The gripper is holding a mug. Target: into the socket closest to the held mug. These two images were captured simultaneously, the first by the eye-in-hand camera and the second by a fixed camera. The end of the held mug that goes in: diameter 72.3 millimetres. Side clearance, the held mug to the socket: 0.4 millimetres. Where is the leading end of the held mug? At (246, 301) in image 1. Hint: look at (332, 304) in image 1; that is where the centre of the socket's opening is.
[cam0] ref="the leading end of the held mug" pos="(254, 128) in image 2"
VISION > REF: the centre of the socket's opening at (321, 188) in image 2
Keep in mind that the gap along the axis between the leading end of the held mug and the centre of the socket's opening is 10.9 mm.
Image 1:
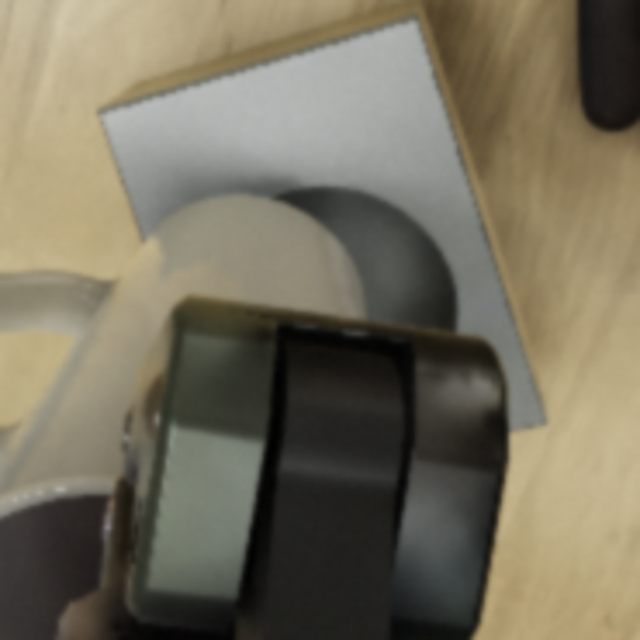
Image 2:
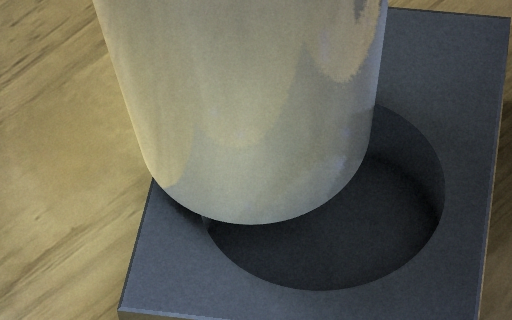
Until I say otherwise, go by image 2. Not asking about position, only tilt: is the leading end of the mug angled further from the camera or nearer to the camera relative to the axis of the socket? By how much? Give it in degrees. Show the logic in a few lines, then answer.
If it were straight, the mug would be seen about 40° from end-on
It's seen about 34° from end-on
Its back end leans 40 - 34 = 6° nearer to the camera, so its leading end points further from the camera
=> Further, 6 deg

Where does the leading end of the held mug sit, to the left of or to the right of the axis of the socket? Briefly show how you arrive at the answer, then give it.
Leading end at (254, 128), socket at (321, 188)
Gap along the axis ≈ 10.9 mm
Pushed straight in, it lands at (256, 151)
Its miss has a component of 62.0 px to the left
Scale that way ≈ 3.36 px/mm
Offset = 62.0 / 3.36 = 18.5 mm
=> Left

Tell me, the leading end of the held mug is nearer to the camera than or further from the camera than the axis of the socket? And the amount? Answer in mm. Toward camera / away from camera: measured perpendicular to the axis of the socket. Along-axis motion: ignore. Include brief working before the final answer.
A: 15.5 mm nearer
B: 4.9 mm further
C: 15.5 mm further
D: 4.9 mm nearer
Image 2: leading end at (254, 128), socket at (321, 188)
Image 1: leading end at (246, 301), socket at (332, 304)
Let g be the gap along the axis, d the offset away from image 2's camera, and s the offset to the right in image 2
s ≈ -18.5 mm
In image 2 it looks 18.5 mm out along the axis: 0.61 g + 0.79 d + 0.02 s = 18.5
In image 1 it looks 5.6 mm out along the axis: 0.43 g - 0.67 d - 0.61 s = 5.6
Solving: g = 10.9 mm, d = 15.5 mm
=> C
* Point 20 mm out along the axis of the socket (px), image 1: (324, 335)
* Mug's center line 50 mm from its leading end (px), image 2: (245, 26)
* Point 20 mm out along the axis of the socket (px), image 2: (319, 145)
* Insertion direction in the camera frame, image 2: [0.05, 0.62, 0.78]
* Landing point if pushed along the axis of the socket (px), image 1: (253, 285)

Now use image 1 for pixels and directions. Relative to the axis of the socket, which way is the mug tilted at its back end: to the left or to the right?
Right

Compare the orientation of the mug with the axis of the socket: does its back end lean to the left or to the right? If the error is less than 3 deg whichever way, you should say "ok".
Right
